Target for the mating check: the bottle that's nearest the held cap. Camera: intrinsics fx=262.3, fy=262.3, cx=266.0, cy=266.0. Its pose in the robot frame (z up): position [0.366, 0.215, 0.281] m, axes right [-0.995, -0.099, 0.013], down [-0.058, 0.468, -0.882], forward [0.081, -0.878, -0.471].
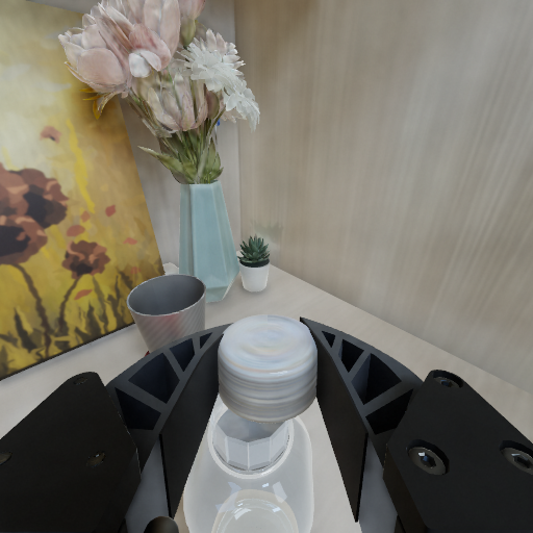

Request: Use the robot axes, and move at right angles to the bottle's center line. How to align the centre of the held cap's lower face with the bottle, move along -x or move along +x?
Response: +x
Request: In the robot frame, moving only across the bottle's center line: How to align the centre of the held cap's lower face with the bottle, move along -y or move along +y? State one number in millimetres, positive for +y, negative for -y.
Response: 3.6
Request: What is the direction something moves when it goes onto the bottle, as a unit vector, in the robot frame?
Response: [0.00, 0.00, -1.00]
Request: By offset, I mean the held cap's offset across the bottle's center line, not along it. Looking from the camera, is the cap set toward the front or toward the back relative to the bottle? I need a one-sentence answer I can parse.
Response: It is set toward the back.
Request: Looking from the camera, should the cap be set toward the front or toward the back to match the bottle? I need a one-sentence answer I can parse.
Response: It should be set toward the front.
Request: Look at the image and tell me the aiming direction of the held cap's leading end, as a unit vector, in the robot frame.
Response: [-0.03, 0.15, -0.99]
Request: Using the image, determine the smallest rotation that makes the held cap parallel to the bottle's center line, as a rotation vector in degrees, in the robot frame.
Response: [-9, -2, 0]
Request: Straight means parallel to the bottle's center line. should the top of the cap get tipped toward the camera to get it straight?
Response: yes
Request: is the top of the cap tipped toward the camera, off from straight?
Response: no
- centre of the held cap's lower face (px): (268, 380)
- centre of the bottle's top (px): (250, 401)
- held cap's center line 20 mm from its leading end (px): (267, 339)
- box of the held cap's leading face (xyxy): [217, 349, 318, 424]
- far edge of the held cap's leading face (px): (266, 349)
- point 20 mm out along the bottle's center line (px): (249, 368)
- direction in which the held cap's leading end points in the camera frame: [0.01, 0.94, 0.33]
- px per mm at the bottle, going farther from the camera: 2.2
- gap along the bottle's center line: 9.8 mm
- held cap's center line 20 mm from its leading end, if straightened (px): (268, 344)
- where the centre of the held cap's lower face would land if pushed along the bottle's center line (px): (267, 395)
